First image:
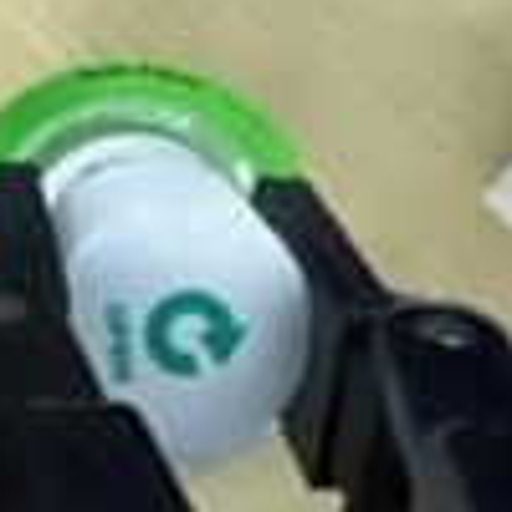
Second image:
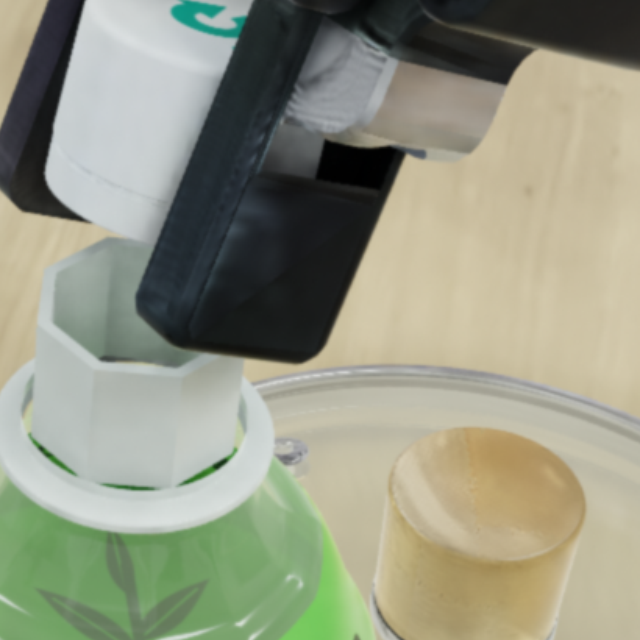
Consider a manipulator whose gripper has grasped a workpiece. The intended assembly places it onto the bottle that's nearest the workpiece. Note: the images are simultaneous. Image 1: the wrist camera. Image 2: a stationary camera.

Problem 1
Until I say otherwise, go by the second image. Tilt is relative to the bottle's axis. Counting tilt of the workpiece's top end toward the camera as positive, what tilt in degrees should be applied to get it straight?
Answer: 16°
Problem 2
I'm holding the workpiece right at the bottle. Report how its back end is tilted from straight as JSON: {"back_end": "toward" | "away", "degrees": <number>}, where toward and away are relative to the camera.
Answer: {"back_end": "away", "degrees": 16}
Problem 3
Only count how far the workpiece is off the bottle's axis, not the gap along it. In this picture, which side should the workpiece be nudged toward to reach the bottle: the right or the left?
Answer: It should be nudged toward the left.
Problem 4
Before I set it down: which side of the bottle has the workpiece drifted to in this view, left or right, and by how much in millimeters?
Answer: Right, 2.8 millimeters
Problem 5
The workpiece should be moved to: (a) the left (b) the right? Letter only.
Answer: a
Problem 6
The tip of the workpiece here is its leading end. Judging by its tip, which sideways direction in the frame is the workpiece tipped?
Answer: Left
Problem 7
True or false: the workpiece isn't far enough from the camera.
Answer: False
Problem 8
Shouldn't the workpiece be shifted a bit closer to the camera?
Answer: Yes
